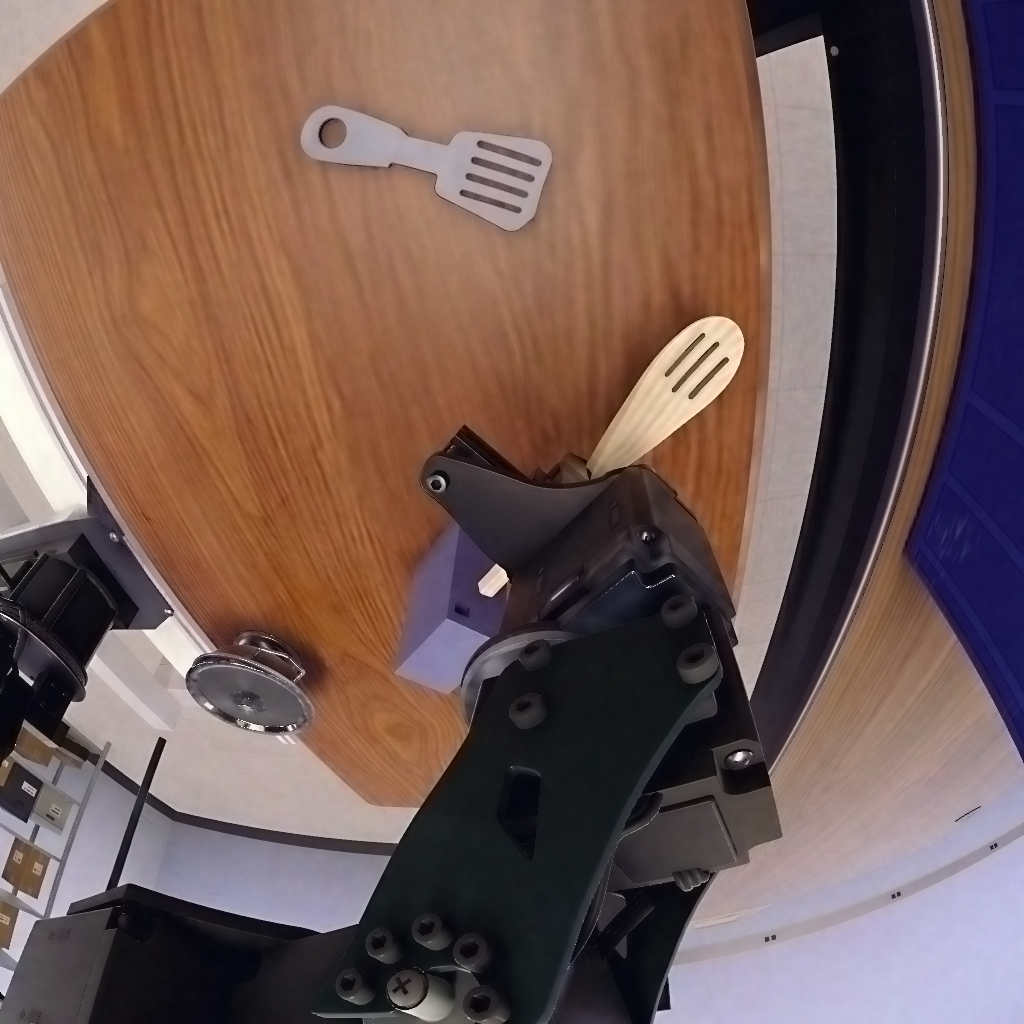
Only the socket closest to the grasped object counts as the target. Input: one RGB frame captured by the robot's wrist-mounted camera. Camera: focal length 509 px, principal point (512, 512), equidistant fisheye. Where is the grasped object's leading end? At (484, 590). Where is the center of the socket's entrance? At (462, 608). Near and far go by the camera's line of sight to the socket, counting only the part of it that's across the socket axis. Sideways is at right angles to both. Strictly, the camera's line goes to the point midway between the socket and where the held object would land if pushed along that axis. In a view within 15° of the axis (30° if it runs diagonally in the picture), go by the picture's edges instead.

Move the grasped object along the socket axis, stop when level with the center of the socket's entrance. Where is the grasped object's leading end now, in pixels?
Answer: (472, 603)

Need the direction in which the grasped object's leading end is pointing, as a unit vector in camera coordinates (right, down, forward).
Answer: [-0.61, 0.68, 0.41]

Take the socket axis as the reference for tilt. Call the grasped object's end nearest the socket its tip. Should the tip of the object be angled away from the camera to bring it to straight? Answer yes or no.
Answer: yes

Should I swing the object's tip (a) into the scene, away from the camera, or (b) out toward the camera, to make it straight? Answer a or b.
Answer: a

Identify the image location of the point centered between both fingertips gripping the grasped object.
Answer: (577, 491)

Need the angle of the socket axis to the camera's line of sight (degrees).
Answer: 48

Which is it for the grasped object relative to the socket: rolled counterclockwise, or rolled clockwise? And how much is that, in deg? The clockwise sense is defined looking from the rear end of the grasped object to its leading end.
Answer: 9 degrees counterclockwise

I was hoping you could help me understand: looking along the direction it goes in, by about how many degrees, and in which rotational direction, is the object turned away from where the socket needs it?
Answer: 9° counterclockwise

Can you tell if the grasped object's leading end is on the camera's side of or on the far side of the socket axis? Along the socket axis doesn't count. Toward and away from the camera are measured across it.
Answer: Far side

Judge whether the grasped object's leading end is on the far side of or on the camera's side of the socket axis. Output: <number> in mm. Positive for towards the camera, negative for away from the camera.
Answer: -7

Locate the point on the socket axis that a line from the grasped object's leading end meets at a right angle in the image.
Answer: (474, 596)

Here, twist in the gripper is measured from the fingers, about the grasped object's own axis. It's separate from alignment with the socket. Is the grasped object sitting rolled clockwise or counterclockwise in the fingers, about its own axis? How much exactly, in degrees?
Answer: 22 degrees counterclockwise

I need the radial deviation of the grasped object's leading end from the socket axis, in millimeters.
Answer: 7
